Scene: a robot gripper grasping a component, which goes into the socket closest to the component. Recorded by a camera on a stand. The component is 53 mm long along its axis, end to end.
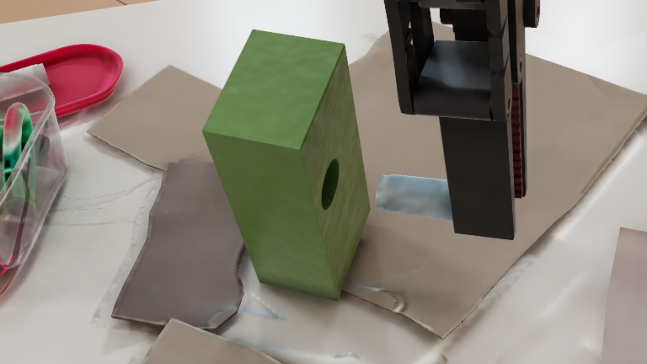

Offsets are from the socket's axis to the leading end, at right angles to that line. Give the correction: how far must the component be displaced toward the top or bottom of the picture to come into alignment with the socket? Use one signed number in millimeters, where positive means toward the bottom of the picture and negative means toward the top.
+1.0 mm
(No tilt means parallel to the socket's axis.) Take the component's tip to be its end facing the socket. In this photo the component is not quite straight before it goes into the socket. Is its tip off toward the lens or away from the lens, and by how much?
Away from the lens, 5°
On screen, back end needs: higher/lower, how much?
Lower, 4°
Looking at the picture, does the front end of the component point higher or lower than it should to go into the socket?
lower
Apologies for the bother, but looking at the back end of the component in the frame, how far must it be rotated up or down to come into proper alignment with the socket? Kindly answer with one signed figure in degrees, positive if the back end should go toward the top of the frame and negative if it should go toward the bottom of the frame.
-4°
